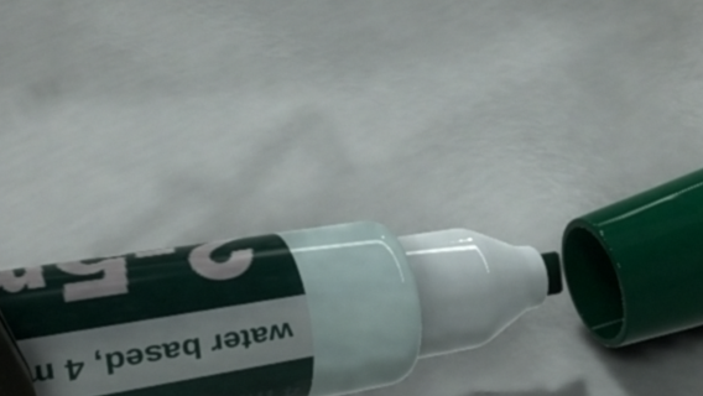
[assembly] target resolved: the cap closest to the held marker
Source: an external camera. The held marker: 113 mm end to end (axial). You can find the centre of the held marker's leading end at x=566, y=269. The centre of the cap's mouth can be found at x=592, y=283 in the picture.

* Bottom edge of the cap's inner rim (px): x=611, y=339
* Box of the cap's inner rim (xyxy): [564, 226, 623, 339]
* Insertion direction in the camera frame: [0.91, -0.28, 0.31]
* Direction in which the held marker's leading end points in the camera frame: [0.90, -0.15, 0.40]
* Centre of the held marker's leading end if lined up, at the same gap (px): x=569, y=291
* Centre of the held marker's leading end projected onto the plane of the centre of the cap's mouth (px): x=589, y=262
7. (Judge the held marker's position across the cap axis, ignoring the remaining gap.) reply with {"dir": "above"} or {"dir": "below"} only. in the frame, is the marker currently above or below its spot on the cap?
{"dir": "above"}
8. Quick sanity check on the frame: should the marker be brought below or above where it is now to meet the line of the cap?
Below
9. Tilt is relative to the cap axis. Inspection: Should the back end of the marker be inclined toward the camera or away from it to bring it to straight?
The back end should be inclined 6.1° away from the camera.
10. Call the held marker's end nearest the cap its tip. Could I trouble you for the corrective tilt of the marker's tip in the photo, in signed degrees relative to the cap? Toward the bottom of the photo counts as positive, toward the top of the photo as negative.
-7.1°
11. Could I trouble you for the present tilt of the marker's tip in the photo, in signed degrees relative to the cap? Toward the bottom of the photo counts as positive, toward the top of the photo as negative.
+7.1°
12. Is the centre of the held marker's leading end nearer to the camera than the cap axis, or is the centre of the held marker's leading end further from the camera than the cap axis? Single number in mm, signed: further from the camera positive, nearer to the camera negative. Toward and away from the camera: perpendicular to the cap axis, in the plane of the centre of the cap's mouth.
-1.1
